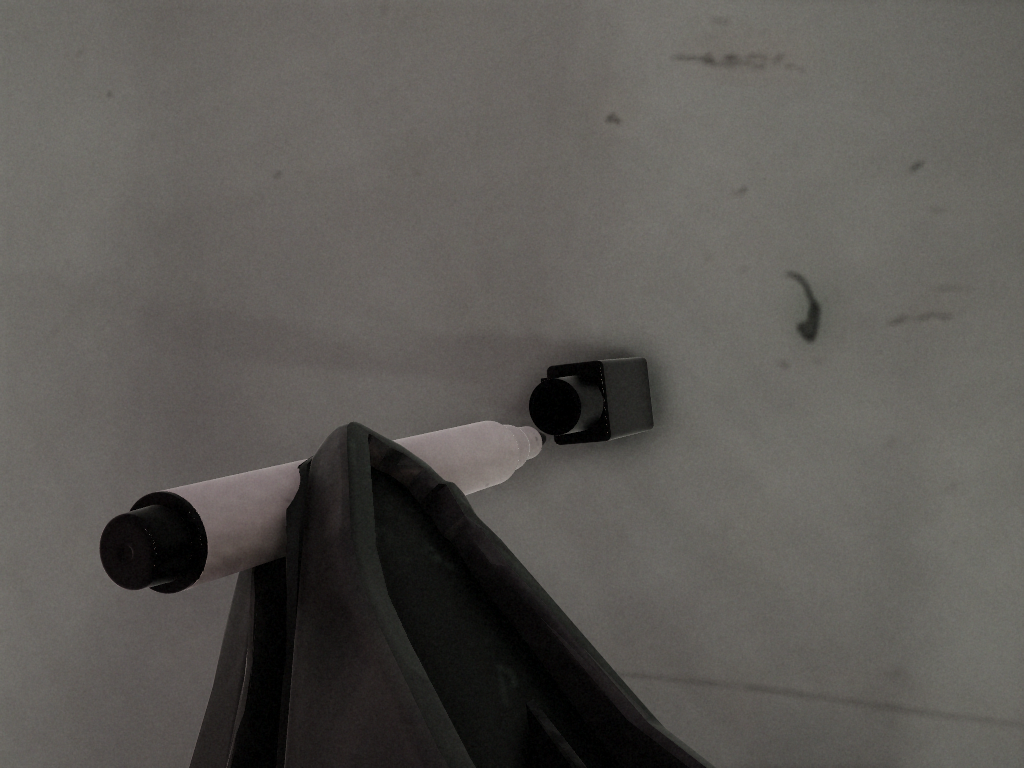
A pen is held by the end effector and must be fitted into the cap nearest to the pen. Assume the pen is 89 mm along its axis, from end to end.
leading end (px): (541, 438)
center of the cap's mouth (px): (554, 407)
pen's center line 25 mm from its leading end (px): (468, 458)
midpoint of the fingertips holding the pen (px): (405, 536)
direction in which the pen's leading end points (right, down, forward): [0.42, -0.07, 0.90]
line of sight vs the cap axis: 23.5°
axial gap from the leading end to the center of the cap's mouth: 0.008 m
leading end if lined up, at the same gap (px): (534, 410)
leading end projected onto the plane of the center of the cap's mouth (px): (560, 434)
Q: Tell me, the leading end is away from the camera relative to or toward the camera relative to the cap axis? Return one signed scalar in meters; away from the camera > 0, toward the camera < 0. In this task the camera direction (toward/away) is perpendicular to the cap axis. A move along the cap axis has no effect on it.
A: 0.000
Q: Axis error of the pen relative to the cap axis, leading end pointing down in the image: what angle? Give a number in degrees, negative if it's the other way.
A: -1.2
